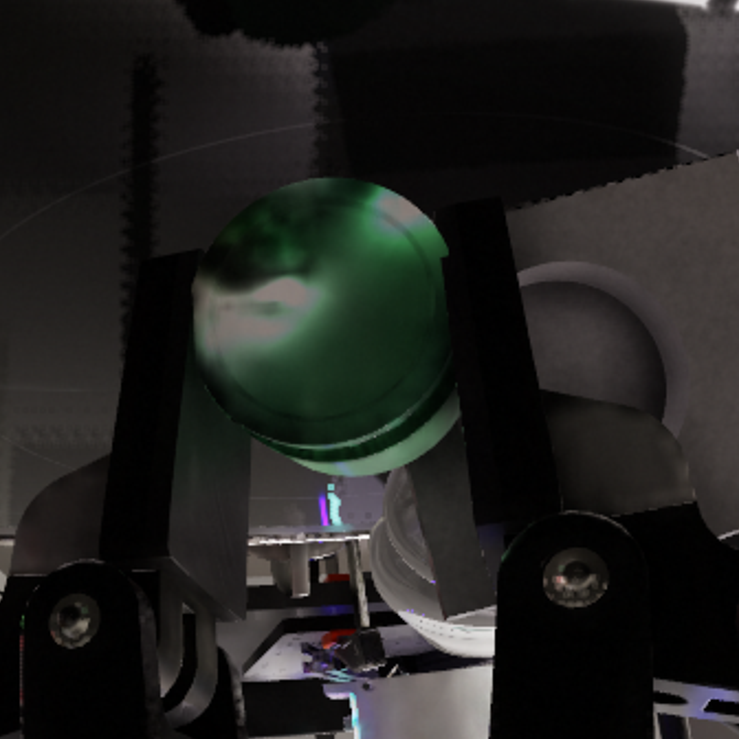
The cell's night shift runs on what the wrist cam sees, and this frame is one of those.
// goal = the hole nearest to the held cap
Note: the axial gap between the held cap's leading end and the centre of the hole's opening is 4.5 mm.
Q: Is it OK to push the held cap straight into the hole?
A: No. Tilt the held cap's back end 7° right and 7° down in the image, pivoting on its leading end. Shift the held cap 28 mm right and 3 mm down in the image. Then push it straight in.
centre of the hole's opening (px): (572, 380)
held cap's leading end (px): (355, 354)
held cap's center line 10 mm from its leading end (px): (337, 331)
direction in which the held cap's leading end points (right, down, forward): [0.19, 0.38, 0.90]
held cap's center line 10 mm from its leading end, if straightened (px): (347, 342)
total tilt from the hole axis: 10°
